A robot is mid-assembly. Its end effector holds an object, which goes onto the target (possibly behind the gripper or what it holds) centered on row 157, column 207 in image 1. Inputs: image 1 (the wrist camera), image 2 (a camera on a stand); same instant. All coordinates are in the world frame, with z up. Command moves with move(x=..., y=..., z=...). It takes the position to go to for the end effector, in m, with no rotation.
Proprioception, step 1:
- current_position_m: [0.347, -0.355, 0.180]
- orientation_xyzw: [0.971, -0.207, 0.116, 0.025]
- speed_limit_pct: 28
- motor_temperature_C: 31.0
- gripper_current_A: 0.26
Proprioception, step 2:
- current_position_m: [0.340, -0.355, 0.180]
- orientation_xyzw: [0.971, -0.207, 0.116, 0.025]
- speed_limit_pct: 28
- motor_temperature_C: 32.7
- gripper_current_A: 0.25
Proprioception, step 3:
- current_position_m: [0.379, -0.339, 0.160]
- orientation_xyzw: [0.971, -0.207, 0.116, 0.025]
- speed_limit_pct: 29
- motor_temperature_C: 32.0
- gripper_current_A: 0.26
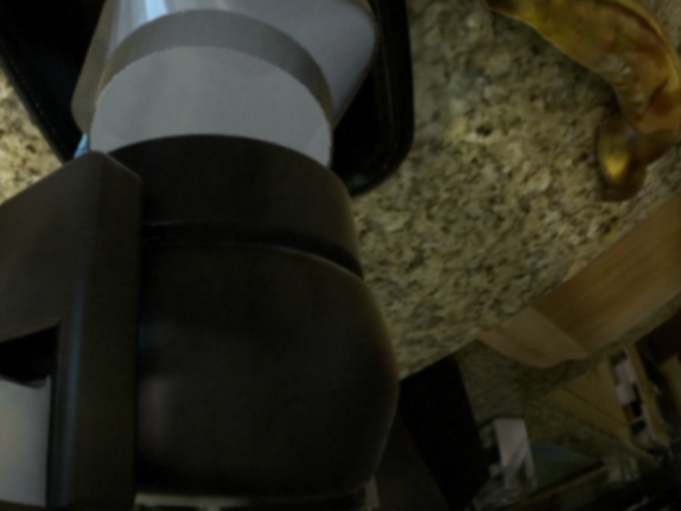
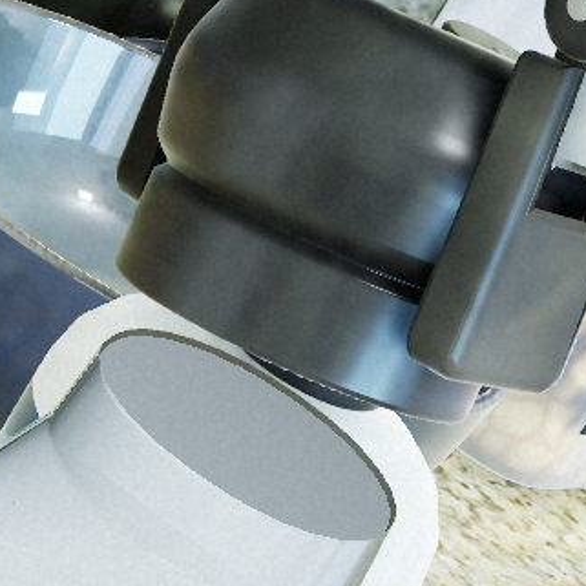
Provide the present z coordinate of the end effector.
0.160 m
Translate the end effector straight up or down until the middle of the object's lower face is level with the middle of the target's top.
move(x=0.379, y=-0.339, z=0.150)
